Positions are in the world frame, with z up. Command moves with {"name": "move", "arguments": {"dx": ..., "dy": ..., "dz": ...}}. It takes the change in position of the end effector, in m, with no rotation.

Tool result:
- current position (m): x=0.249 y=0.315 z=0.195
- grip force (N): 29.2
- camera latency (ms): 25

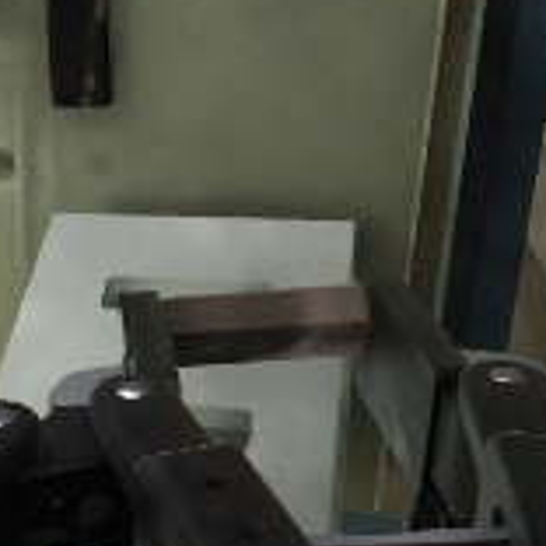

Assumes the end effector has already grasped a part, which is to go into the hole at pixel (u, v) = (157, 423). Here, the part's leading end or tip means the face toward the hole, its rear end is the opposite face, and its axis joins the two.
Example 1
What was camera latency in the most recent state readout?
25 ms

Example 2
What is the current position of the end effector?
x=0.249 y=0.315 z=0.195
